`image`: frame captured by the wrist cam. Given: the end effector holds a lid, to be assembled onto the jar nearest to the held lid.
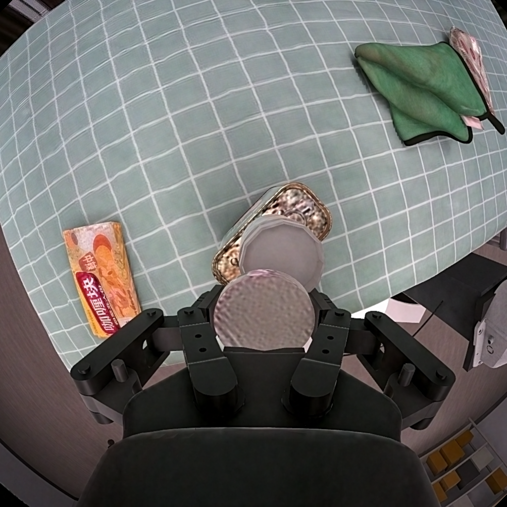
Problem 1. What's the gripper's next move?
Tilt the lid's back end 6° right and 3° to the far side, pivoting on its leading end. Move the lid 19.5 mm right and 22.2 mm to the near side. Then guide it straight on.
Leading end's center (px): [264, 314]
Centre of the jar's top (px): [283, 265]
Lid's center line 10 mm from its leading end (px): [264, 323]
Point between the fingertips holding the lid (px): [264, 300]
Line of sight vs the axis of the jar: 21°
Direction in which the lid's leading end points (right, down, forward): [0.04, -0.25, 0.97]
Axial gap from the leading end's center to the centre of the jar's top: 5.2 mm
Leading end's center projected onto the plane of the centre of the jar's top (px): [263, 310]
